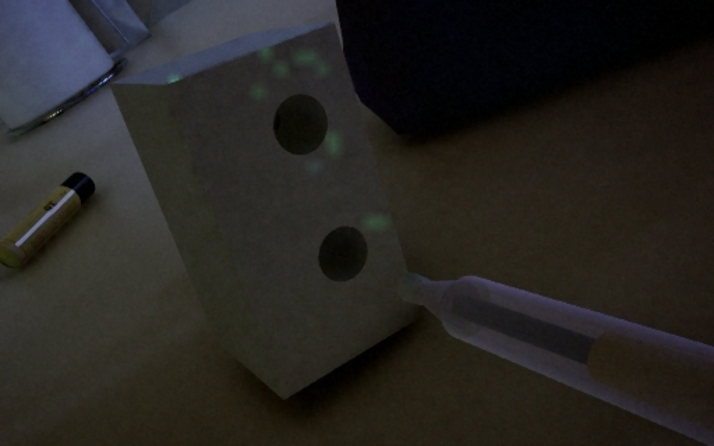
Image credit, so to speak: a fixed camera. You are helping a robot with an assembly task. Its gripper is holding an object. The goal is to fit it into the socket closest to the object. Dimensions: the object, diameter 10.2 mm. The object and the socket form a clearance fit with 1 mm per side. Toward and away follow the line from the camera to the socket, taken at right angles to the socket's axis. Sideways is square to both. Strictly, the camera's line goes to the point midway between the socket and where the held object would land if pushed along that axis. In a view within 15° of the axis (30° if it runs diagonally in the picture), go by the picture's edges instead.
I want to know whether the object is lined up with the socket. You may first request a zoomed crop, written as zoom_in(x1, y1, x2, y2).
zoom_in(200, 56, 590, 446)
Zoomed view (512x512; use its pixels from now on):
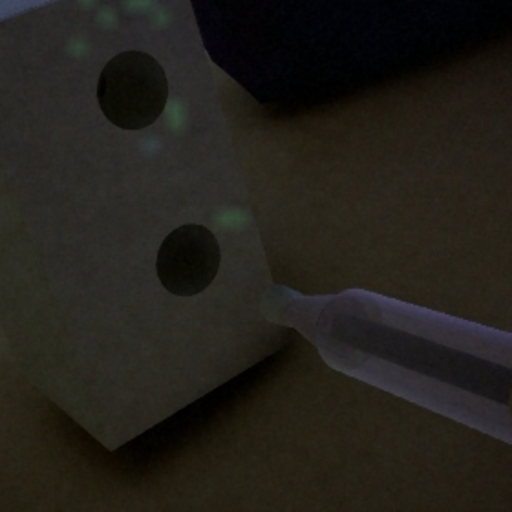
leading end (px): [276, 303]
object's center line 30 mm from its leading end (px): [431, 358]
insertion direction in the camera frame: [-0.51, -0.17, 0.84]
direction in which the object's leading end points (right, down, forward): [-0.50, -0.13, 0.86]
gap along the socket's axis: 30.3 mm
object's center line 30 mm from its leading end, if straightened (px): [434, 369]
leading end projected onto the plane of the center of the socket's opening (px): [168, 258]

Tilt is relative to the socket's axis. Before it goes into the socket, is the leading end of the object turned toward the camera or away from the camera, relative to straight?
away

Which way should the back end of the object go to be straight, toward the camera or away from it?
Away from the camera, by 2.1°.

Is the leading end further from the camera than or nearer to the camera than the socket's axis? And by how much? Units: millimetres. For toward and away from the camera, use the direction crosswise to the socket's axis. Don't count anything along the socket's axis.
nearer, 3.8 mm

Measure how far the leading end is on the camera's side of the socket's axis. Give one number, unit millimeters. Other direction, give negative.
3.8

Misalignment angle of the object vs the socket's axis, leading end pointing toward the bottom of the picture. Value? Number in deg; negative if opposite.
1.8

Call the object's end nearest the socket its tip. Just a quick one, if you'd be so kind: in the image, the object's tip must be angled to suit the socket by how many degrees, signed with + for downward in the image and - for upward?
-1.8°
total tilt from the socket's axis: 2.7°
